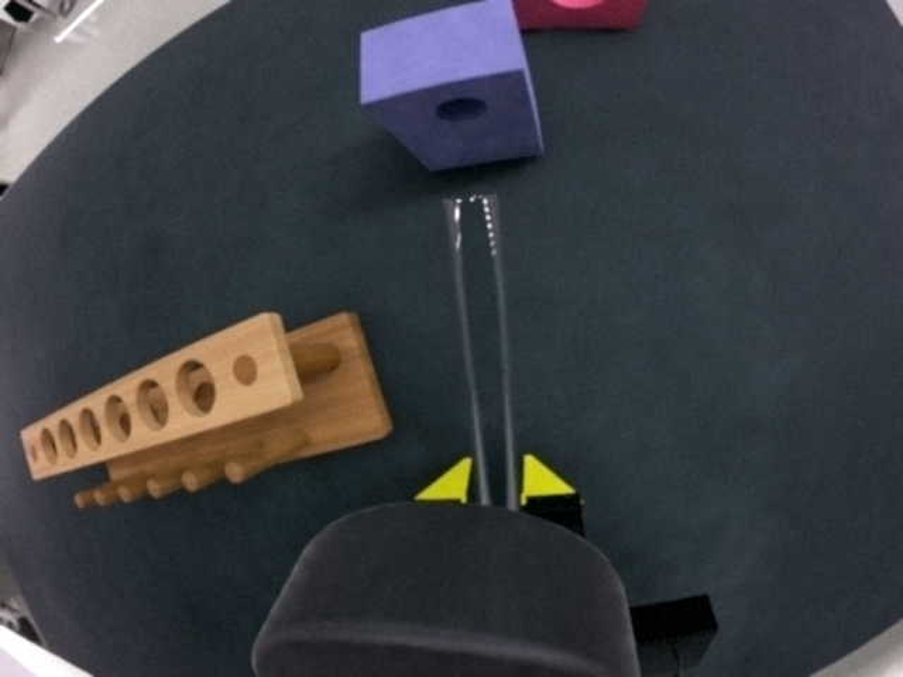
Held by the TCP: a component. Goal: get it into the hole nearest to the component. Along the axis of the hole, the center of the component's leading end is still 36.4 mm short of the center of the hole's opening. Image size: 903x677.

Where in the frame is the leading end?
(470, 196)
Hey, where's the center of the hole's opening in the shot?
(461, 109)
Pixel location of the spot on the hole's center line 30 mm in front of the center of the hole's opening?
(468, 178)
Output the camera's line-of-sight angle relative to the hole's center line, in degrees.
60.5
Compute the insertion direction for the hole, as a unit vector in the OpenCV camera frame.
[-0.08, -1.00, -0.01]
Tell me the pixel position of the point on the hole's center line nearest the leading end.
(469, 194)
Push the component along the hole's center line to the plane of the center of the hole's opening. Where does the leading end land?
(462, 112)
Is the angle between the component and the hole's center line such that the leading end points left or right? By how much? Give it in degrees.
1.0° left
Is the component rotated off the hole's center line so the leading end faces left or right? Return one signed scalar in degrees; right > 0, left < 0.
-1.0
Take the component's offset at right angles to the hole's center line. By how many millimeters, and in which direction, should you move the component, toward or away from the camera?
2.6 mm toward the camera
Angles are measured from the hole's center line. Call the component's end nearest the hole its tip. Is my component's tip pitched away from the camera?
No.
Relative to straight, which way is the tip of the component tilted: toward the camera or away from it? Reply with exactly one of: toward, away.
toward
